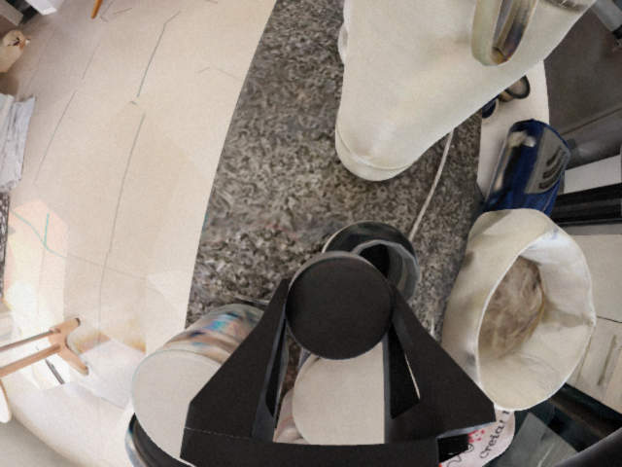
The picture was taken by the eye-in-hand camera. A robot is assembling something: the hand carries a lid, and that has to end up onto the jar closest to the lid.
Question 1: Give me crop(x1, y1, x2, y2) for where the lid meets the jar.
crop(230, 170, 490, 430)
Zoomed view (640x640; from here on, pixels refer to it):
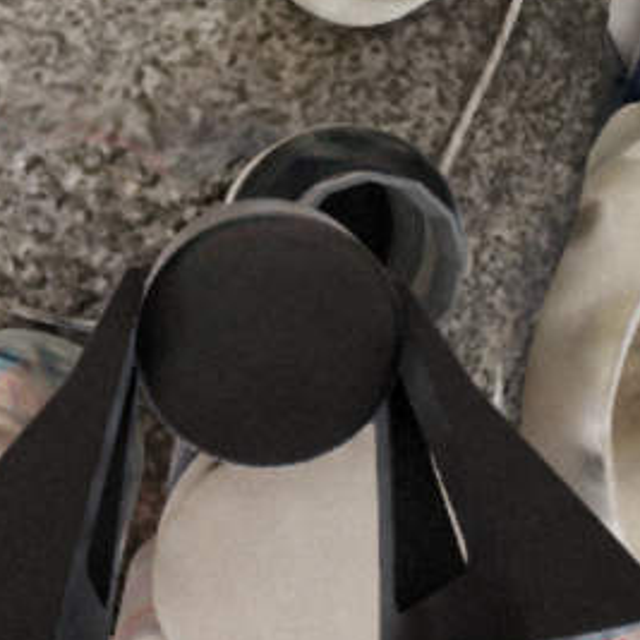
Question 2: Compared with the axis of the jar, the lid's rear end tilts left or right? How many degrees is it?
right, 1°
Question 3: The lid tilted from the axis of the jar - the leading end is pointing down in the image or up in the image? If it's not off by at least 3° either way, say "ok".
up
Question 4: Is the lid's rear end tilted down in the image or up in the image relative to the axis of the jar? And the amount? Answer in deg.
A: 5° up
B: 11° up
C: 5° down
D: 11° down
C
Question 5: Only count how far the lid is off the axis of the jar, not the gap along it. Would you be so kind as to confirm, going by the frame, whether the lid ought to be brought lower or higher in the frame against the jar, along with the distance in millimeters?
Higher, 7.4 mm
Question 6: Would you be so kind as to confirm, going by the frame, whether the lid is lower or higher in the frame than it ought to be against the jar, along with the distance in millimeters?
Lower, 7.4 mm
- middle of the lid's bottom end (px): [262, 316]
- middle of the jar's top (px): [376, 269]
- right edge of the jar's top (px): [466, 266]
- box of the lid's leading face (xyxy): [143, 198, 378, 424]
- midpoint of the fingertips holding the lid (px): [264, 290]
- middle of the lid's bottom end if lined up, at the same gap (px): [389, 276]
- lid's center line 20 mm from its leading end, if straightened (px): [271, 340]
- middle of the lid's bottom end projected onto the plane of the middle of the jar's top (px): [258, 305]
